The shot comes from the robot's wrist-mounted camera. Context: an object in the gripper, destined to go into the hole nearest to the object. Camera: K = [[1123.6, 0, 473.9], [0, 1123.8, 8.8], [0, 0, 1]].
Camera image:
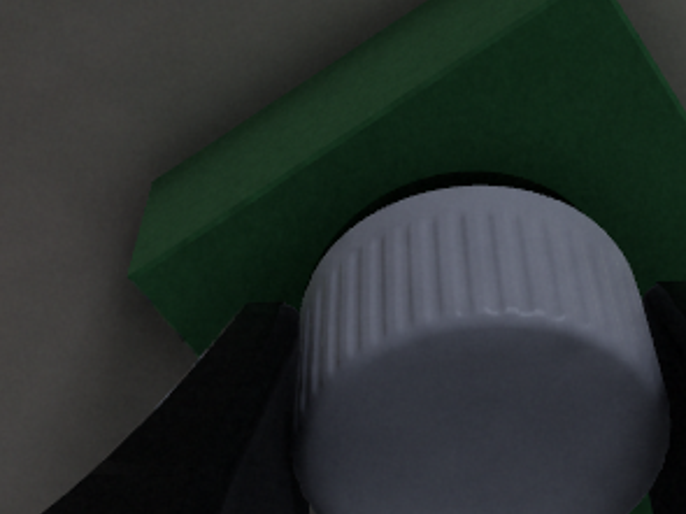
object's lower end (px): (469, 317)
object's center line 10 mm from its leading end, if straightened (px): (485, 371)
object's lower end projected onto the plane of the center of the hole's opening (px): (456, 271)
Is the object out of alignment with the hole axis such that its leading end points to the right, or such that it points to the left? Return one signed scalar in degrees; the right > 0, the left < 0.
+7.2
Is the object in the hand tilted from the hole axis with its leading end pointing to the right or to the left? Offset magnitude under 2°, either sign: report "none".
right
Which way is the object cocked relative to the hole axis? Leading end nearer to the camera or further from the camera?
nearer
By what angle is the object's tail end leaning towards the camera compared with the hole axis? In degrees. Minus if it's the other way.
-11.4
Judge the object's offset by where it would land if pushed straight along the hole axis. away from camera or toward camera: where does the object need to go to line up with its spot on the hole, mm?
away from camera, 6.4 mm
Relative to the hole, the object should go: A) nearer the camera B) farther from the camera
B
